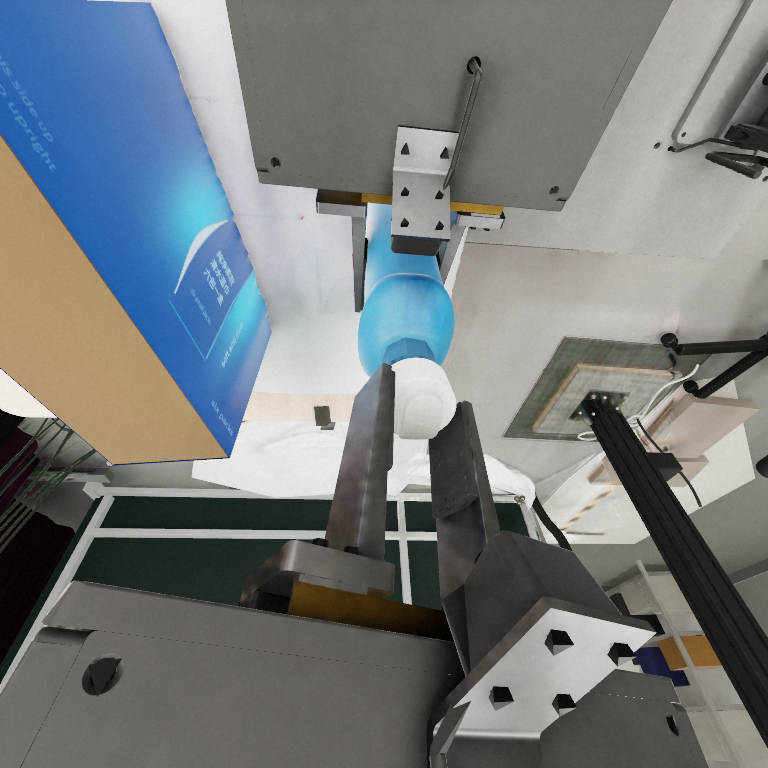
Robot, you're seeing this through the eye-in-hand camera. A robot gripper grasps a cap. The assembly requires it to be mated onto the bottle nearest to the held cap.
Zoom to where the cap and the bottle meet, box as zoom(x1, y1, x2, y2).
zoom(310, 310, 500, 500)
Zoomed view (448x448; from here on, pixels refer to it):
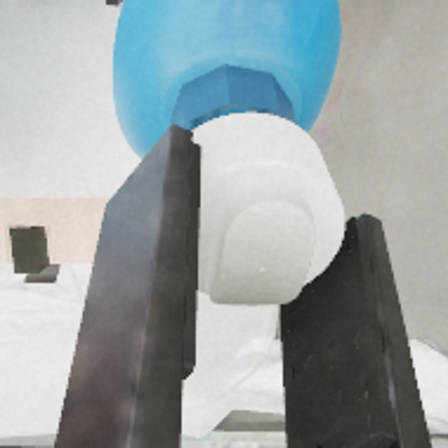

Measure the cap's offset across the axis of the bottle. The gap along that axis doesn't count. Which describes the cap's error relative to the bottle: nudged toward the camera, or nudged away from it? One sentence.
It's nudged toward the camera.

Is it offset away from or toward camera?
Toward

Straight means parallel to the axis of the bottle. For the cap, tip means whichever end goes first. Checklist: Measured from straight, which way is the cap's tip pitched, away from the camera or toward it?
The tip is pitched 10° away from the camera.

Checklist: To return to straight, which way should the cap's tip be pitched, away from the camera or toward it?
The tip should be pitched 10° toward the camera.

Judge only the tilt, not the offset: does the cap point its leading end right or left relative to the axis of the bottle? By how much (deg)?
3° left
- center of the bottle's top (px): [235, 150]
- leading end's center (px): [242, 183]
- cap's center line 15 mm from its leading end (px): [254, 233]
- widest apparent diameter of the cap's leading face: 165 px
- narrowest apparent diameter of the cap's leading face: 131 px
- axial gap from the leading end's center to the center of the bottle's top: 14.8 mm
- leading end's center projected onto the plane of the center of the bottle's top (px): [236, 130]
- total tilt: 10°
